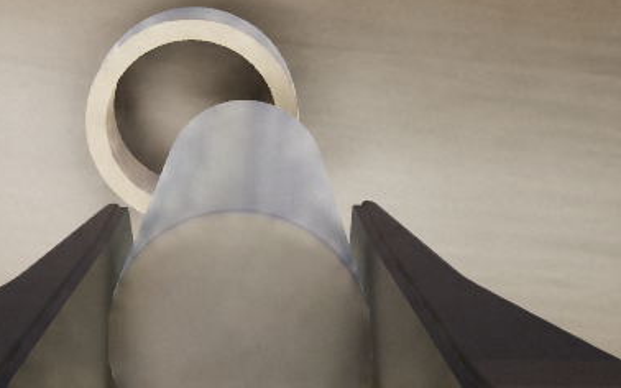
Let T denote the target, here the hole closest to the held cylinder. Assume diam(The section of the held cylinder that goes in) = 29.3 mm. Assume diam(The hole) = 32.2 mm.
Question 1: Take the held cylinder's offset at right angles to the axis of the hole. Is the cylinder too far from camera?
Yes

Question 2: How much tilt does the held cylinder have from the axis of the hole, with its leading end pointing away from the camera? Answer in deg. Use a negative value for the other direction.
5

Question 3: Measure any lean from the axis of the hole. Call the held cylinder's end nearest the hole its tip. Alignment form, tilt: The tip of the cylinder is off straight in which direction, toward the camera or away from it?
The tip is off straight by 5° away from the camera.

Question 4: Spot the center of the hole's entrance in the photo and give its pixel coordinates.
(191, 124)

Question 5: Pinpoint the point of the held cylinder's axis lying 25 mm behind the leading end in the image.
(244, 209)

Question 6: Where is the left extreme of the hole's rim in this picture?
(105, 119)

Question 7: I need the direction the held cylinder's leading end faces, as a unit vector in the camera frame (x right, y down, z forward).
[0.09, -0.11, 0.99]

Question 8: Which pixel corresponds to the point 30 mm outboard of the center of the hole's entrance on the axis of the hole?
(184, 170)

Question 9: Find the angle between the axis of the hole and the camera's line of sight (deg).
15

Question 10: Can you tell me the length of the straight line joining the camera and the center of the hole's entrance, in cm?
22.2 cm

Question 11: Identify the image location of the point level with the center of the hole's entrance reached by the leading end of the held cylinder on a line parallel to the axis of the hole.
(244, 167)

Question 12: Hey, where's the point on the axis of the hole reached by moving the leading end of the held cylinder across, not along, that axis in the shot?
(190, 132)
